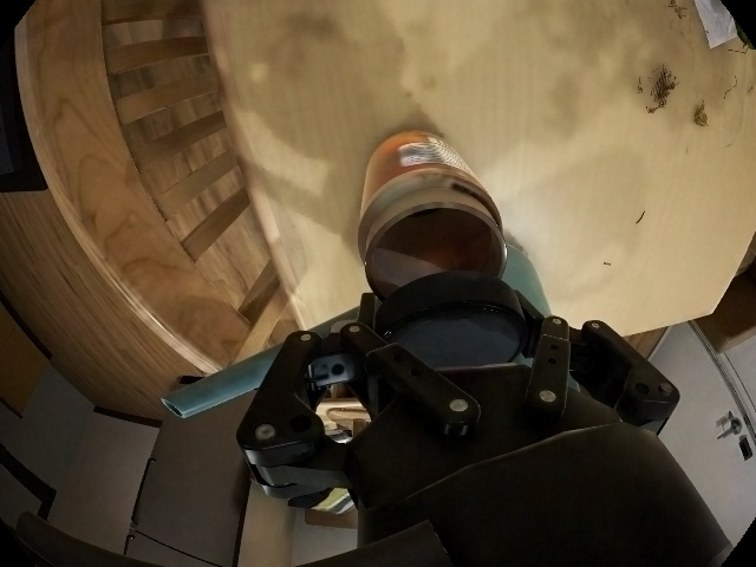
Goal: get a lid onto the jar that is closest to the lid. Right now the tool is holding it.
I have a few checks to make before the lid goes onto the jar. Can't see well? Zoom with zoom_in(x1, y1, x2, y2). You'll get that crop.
zoom_in(310, 140, 630, 460)
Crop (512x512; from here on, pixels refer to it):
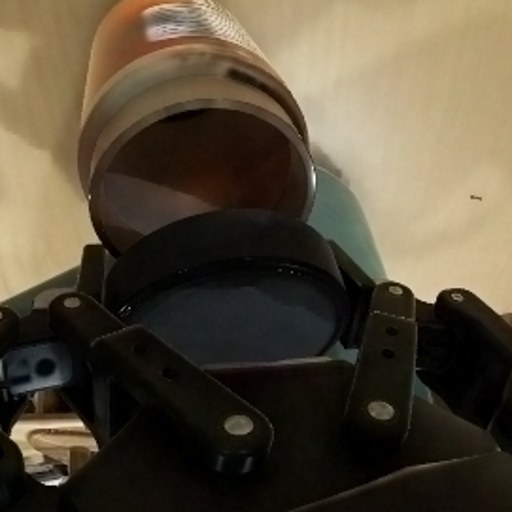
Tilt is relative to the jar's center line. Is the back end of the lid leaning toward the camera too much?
No
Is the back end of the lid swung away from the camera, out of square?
Yes
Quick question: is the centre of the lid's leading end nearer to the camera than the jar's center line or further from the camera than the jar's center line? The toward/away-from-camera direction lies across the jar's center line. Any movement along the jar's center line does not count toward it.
Further
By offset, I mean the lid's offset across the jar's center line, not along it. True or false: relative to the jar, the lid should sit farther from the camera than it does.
False
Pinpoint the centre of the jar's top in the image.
[205, 205]
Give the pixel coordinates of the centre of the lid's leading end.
[221, 296]
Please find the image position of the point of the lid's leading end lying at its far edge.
[232, 354]
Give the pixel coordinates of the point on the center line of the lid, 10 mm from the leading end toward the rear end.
[225, 323]
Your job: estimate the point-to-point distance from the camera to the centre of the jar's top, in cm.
13.9 cm
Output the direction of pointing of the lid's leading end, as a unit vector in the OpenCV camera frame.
[0.00, -0.70, 0.71]
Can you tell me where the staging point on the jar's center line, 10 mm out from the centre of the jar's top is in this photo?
[210, 228]
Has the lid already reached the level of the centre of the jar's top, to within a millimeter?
No
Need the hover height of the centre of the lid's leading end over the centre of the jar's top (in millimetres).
8.3
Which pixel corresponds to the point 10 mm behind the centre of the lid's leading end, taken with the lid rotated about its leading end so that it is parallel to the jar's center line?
[225, 321]
